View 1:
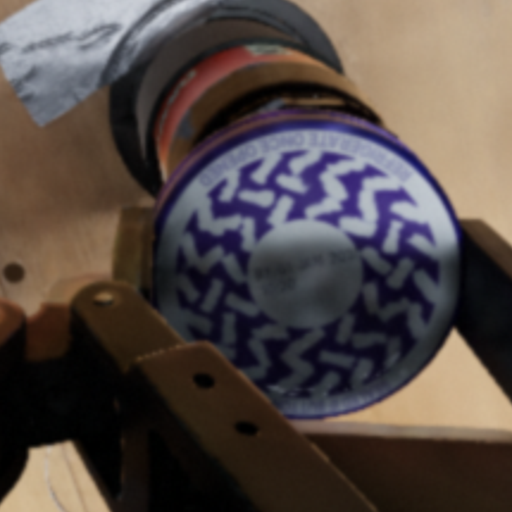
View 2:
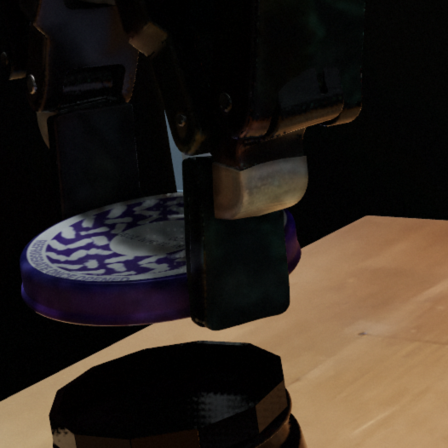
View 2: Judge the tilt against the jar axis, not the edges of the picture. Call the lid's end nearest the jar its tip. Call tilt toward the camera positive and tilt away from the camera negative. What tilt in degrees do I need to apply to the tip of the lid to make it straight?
+4°
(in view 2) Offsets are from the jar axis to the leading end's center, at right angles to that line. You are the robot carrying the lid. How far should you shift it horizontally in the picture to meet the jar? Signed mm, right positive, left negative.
-3.1 mm
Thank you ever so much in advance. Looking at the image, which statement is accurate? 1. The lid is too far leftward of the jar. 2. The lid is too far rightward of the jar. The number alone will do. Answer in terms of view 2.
2
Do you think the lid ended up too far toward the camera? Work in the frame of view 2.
Yes
